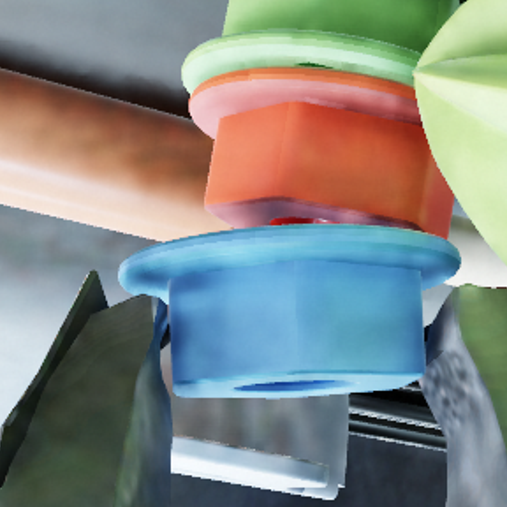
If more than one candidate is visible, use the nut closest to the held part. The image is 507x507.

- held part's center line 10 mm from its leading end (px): [293, 356]
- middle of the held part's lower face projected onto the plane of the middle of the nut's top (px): [297, 209]

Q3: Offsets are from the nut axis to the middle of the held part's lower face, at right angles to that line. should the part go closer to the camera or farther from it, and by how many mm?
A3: farther from the camera, 9.3 mm

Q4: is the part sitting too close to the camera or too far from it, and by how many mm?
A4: too close to the camera, 9.3 mm
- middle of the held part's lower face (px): [288, 259]
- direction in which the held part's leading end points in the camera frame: [-0.04, -0.99, 0.16]

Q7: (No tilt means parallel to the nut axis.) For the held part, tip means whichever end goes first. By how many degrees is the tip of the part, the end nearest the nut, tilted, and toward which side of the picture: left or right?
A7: 12.0° to the left

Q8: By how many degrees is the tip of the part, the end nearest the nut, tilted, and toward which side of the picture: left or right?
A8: 12.0° to the left
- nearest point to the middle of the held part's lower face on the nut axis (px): [318, 279]
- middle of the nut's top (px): [325, 233]
